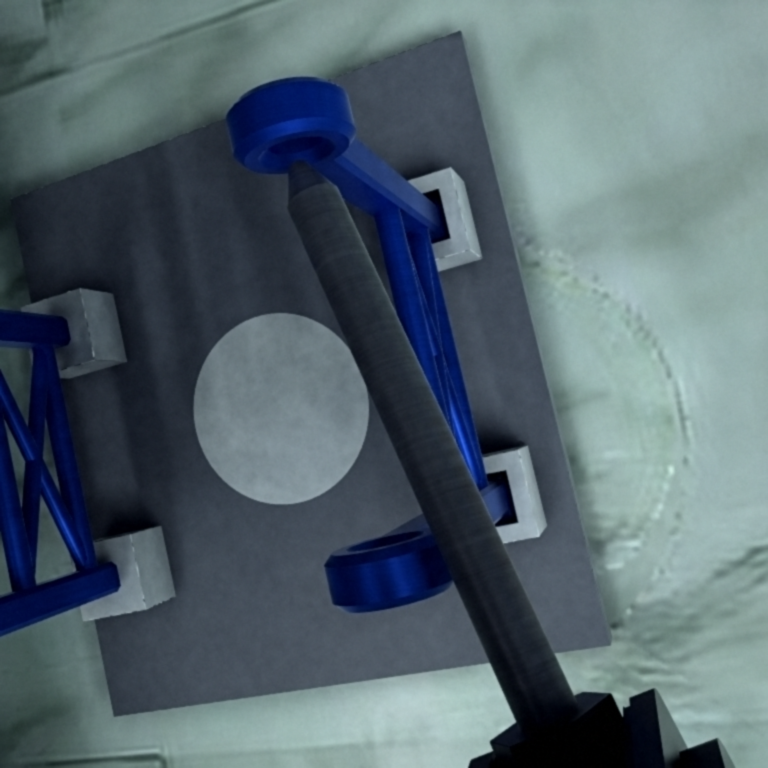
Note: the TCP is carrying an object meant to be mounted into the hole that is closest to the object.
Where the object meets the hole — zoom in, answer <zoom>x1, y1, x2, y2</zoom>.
<zoom>190, 120, 440, 370</zoom>
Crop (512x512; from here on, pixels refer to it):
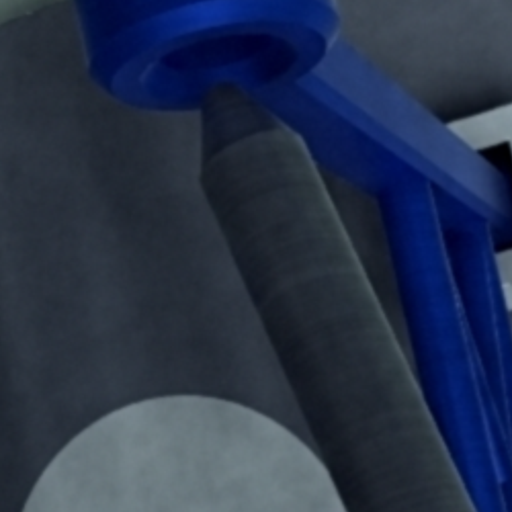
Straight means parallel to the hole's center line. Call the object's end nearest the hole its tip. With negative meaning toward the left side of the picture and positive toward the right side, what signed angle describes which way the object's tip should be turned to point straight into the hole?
+10.7°
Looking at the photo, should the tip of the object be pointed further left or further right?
It should be pointed further right.
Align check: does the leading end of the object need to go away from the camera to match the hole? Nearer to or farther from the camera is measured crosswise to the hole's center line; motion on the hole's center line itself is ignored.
yes
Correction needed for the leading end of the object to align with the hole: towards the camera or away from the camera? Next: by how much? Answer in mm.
away, 1.6 mm
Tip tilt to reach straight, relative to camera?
9.7° toward the camera.
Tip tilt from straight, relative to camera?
9.7° away from the camera.
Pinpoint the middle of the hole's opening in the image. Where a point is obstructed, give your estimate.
[219, 68]
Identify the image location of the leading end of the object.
[218, 91]
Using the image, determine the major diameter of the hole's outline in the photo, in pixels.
150 px
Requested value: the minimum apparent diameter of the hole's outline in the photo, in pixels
54 px
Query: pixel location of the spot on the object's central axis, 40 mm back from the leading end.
[365, 413]
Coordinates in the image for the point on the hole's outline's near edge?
[213, 40]
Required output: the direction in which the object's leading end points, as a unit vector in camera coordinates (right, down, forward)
[-0.40, -0.89, 0.23]
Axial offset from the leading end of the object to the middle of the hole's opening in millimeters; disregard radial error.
3.0 mm
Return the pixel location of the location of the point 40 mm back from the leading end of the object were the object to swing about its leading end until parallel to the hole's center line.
[300, 449]
